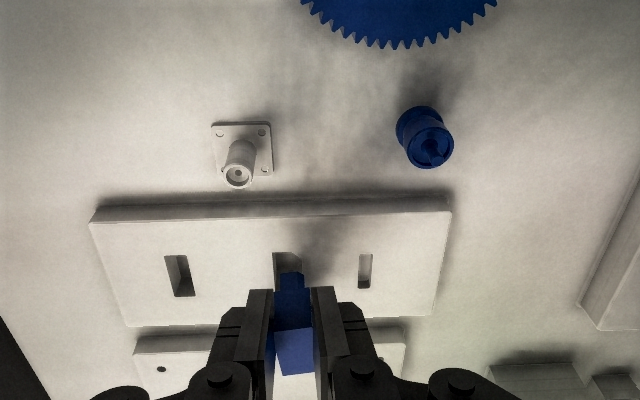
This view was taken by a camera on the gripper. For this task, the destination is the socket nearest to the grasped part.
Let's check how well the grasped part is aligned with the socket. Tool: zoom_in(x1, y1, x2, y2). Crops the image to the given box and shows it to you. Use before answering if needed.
zoom_in(230, 200, 400, 370)
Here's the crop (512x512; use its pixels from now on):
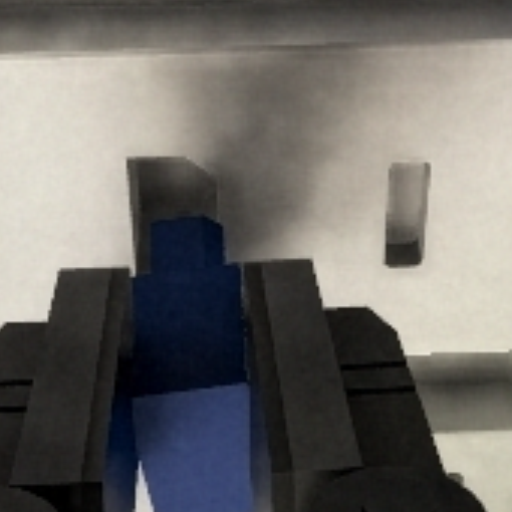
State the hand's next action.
Shift the grasped part 2.7 mm left and 4.7 mm toward the camera. Then slide it straight in.
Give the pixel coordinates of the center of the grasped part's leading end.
[197, 269]
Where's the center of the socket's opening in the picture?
[174, 218]
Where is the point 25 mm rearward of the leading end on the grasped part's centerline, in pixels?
[200, 450]
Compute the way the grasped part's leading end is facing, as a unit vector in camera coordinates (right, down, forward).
[-0.06, -0.56, 0.83]
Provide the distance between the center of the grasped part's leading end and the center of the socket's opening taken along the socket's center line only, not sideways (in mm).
3.4 mm
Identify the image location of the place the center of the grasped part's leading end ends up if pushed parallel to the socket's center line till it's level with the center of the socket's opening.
[197, 247]
